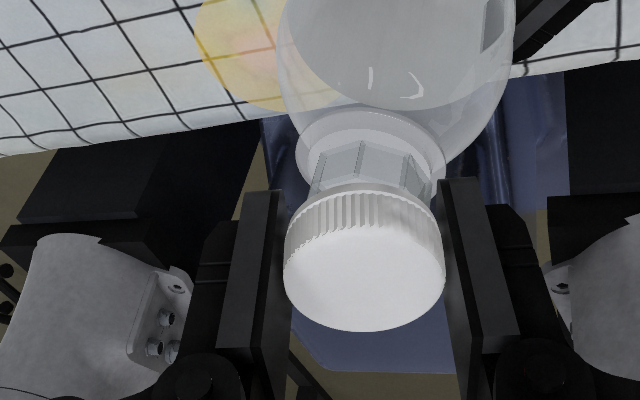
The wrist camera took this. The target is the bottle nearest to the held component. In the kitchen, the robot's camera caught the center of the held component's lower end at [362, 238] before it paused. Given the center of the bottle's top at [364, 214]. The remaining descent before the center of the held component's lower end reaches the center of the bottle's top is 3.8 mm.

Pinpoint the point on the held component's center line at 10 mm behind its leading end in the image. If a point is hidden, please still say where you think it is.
[363, 278]
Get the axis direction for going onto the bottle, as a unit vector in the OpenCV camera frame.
[0.20, -0.77, 0.60]
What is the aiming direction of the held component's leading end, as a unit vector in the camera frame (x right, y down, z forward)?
[0.02, -0.68, 0.73]
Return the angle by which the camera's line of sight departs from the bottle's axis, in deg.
53 deg
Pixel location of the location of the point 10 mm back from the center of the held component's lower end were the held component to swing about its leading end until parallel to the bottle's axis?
[353, 282]
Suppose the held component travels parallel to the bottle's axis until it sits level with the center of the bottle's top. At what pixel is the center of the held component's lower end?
[365, 222]
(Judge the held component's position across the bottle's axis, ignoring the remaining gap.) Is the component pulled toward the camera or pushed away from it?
pushed
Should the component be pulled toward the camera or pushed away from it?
pulled
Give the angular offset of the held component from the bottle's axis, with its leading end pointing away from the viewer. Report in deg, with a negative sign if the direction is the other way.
10
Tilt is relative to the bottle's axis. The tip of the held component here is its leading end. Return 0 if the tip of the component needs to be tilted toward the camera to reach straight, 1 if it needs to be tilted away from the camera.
0
